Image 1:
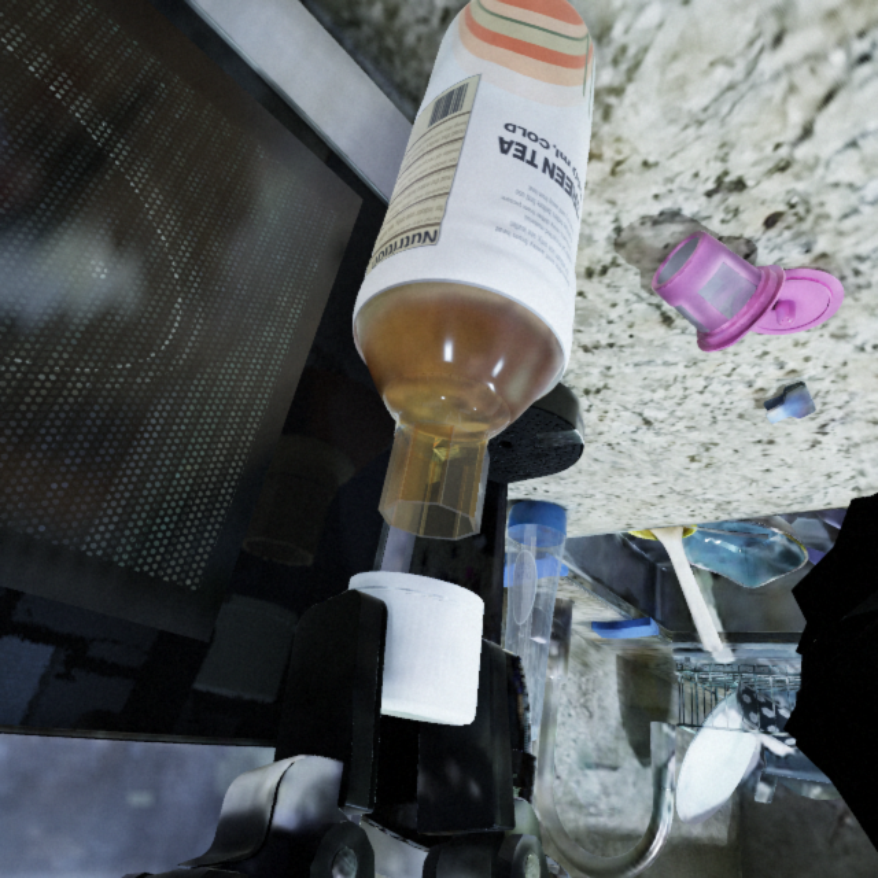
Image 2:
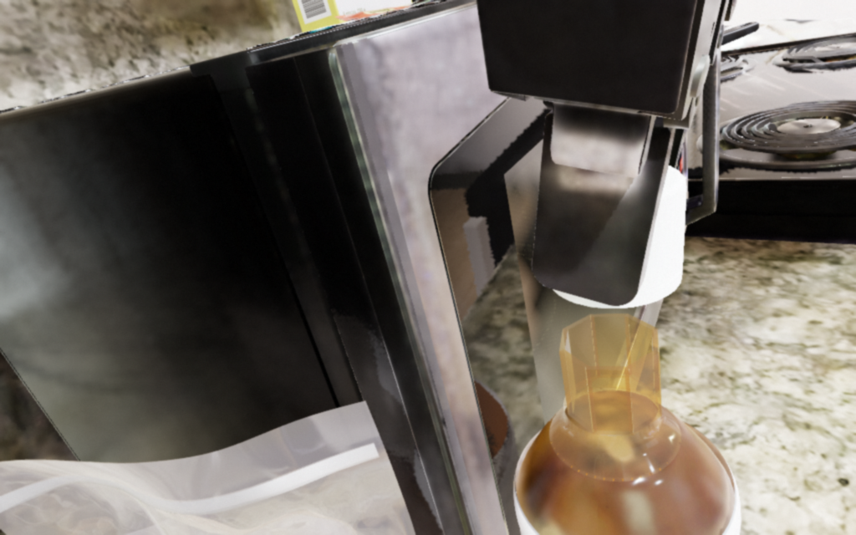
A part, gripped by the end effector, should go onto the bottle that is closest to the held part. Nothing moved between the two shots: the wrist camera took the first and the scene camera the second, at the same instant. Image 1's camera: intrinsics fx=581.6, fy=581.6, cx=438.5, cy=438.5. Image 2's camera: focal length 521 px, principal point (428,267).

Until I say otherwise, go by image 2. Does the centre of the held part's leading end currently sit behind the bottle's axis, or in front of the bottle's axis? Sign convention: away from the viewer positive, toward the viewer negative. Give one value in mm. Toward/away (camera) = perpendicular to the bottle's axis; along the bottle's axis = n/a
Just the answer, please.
1.1
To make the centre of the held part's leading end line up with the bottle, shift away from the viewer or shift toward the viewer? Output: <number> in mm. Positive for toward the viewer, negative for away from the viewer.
1.1
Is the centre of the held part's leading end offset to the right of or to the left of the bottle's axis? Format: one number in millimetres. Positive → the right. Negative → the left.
2.4
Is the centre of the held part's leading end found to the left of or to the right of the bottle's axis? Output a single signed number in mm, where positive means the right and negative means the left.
2.4
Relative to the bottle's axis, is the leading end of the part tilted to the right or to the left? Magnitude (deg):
1° left
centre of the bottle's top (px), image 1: (429,521)
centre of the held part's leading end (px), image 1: (416,592)
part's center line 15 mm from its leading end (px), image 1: (403,661)
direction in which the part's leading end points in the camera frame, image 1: [0.16, -0.86, 0.49]
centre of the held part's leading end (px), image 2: (612,275)
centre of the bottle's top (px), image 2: (607,339)
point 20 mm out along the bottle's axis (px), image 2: (601,273)
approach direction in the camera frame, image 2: [0.22, 0.87, 0.44]
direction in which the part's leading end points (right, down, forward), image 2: [0.21, 0.87, 0.44]
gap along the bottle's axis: 18.6 mm
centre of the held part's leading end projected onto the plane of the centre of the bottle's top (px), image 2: (617,336)
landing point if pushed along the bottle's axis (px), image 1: (430,517)
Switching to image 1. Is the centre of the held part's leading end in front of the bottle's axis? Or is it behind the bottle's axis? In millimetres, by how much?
2.7 mm in front
